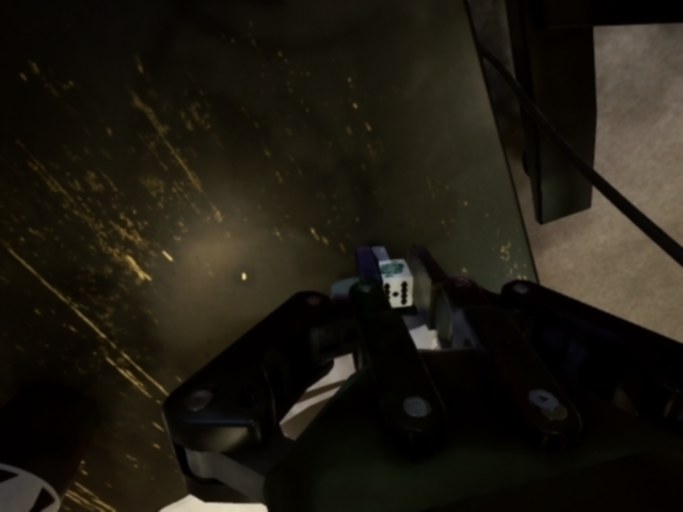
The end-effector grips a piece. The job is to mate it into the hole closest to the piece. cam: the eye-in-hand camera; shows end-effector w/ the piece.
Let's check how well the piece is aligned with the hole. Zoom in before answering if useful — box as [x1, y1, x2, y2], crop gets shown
[340, 230, 450, 340]
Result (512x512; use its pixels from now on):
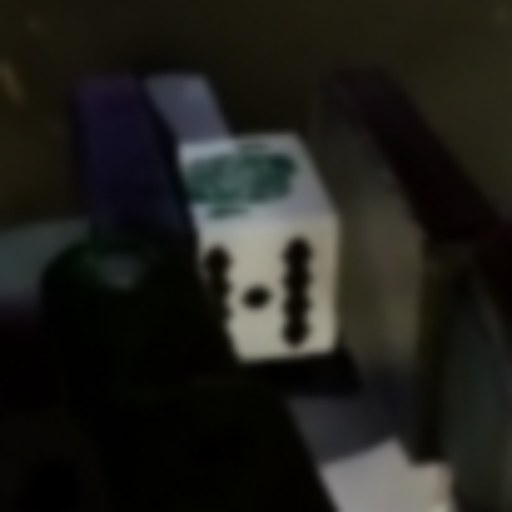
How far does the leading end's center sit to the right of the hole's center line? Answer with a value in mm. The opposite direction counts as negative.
0
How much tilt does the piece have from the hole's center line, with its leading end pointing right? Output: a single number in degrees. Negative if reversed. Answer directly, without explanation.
1
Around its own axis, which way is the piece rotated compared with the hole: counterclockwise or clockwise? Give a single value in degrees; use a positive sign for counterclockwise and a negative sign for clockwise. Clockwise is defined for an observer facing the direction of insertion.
4
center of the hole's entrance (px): [239, 334]
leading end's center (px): [237, 314]
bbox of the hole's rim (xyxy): [144, 280, 343, 393]
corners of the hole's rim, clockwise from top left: [144, 287], [308, 280], [343, 385], [164, 393]
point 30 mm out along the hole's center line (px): [253, 69]
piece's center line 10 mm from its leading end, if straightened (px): [241, 230]
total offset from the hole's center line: 0 mm
